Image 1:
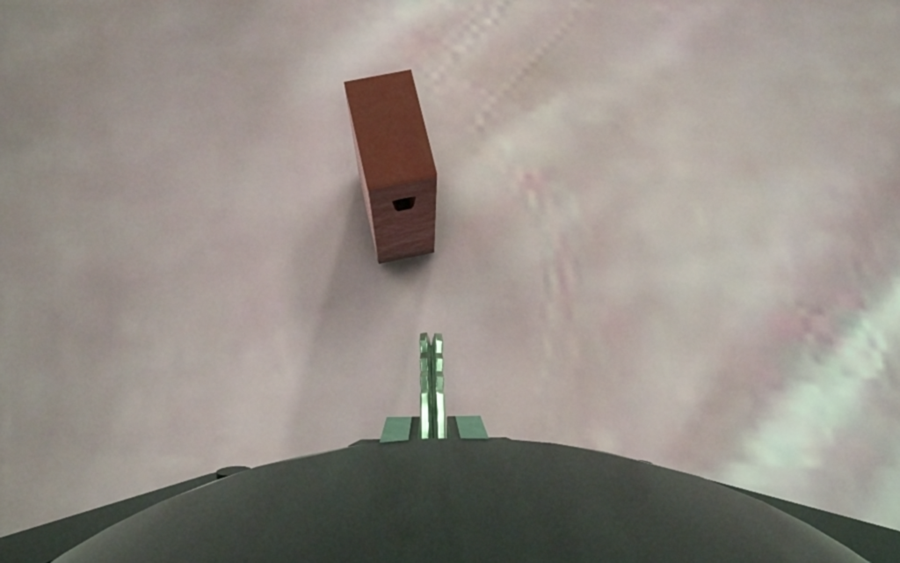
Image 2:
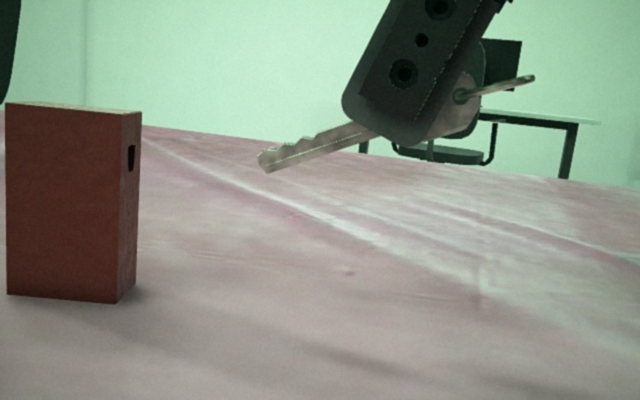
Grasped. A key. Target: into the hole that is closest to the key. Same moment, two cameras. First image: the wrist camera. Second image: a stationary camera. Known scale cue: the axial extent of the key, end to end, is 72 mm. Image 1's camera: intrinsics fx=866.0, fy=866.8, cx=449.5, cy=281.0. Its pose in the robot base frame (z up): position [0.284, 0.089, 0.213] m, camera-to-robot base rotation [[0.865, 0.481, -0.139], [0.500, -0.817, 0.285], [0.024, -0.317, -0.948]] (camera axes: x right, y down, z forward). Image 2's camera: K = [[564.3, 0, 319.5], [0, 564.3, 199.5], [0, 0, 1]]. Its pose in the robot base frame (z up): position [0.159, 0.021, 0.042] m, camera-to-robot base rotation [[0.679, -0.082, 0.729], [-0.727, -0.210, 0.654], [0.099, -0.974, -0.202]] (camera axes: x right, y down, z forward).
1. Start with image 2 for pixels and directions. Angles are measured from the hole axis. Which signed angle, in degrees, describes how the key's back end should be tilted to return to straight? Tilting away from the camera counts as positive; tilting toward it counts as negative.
+16°
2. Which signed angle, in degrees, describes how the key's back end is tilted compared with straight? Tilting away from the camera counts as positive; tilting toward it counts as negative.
-16°
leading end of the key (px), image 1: (430,338)
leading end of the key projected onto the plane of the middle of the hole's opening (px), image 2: (130,151)
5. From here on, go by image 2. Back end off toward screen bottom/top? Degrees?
Toward screen top, 23°
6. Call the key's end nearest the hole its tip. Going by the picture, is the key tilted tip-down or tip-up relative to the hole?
tip-down
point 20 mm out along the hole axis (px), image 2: (205,165)
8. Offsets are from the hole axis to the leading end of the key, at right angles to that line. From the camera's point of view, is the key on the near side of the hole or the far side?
The near side.
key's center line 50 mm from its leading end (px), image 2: (444,101)
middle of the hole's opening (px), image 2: (131,158)
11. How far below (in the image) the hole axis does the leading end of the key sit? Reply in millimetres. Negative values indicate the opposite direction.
-2
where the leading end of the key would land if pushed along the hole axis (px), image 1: (399,201)
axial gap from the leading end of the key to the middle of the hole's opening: 35 mm
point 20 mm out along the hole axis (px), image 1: (421,280)
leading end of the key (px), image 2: (261,164)
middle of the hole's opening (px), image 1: (404,204)
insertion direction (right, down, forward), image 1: [-0.23, -0.93, 0.30]
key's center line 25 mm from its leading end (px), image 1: (432,429)
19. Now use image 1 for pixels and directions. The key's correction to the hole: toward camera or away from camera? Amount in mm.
Away from camera, 2 mm.
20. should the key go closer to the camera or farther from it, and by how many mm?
farther from the camera, 2 mm
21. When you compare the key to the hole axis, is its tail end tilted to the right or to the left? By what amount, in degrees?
left, 9 degrees
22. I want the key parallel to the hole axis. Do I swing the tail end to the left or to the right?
right
